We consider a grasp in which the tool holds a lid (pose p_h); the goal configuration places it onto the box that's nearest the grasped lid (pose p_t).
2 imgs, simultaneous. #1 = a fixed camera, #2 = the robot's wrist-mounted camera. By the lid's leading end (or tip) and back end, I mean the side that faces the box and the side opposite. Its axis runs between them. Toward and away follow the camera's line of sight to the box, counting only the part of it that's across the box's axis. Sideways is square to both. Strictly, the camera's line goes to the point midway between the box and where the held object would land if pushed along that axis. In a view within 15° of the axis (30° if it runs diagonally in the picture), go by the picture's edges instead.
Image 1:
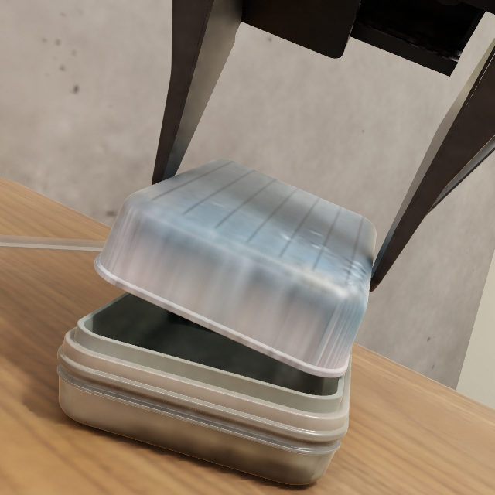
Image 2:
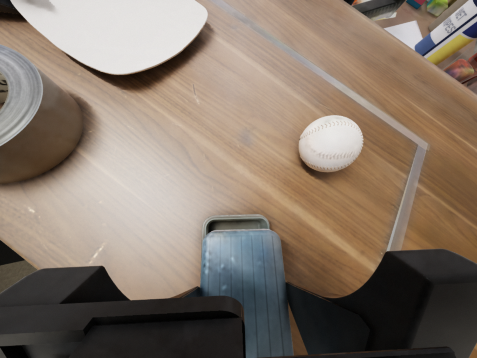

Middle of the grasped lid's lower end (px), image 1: (250, 273)
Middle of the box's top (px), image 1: (238, 316)
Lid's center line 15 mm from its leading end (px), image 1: (266, 234)
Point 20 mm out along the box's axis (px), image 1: (252, 257)
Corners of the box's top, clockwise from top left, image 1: (63, 327), (175, 262), (350, 308), (343, 406)
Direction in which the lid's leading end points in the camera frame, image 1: [-0.36, 0.89, 0.28]
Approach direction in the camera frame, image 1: [-0.23, 0.96, 0.16]
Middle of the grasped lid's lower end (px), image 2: (242, 295)
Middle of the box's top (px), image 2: (239, 273)
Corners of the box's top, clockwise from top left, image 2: (204, 218), (268, 216), (277, 335), (201, 348)
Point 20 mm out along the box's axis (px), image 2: (243, 281)
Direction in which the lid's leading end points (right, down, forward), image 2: [0.00, 0.35, 0.94]
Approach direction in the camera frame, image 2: [-0.17, 0.26, 0.95]
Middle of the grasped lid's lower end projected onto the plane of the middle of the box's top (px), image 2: (240, 289)
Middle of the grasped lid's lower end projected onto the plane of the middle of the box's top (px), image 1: (242, 306)
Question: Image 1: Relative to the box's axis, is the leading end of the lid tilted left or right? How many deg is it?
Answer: 8° left
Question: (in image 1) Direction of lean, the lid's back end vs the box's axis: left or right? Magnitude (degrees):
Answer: 8° right
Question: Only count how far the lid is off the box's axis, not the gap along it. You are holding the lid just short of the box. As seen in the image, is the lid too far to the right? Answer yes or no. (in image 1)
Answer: Yes
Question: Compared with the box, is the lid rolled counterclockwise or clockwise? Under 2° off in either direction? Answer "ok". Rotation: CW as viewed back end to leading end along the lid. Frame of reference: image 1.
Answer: ok
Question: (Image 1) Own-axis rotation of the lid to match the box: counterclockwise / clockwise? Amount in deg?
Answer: 1° counterclockwise
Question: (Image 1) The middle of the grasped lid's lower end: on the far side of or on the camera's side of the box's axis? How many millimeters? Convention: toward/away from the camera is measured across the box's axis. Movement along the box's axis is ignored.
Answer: 15 mm to the far side
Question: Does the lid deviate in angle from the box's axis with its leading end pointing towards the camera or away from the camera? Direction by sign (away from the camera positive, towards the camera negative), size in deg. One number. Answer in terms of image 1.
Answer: 7
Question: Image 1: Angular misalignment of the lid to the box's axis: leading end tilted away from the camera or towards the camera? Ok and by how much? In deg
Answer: 7° away
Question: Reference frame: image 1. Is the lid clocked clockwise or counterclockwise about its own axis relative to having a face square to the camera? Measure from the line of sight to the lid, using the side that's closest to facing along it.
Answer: Clockwise
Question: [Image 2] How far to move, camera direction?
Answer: 14 mm toward the camera.
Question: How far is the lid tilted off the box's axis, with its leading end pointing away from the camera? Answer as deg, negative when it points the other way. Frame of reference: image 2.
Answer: 9
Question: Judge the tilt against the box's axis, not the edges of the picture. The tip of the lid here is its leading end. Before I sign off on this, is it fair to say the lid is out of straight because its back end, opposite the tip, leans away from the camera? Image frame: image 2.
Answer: No
